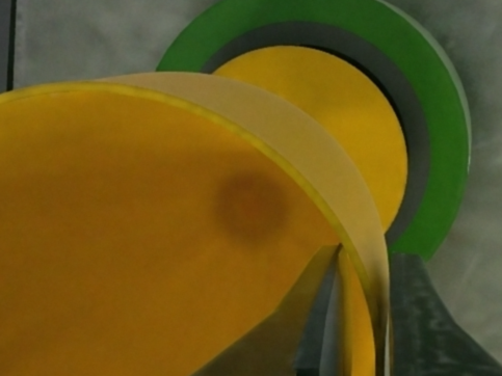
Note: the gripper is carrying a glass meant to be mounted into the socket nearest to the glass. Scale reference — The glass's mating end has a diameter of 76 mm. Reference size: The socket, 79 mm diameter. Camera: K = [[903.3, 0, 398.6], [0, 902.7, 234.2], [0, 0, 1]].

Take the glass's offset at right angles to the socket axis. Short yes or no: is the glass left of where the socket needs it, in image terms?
No

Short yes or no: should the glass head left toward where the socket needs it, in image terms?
Yes

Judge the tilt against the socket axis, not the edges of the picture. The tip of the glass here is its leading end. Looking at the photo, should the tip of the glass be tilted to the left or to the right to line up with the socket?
To the right.

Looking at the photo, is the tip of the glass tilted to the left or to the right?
To the left.

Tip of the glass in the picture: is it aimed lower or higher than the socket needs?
higher

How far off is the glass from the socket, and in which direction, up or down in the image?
1 mm up

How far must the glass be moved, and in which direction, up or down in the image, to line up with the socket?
1 mm down
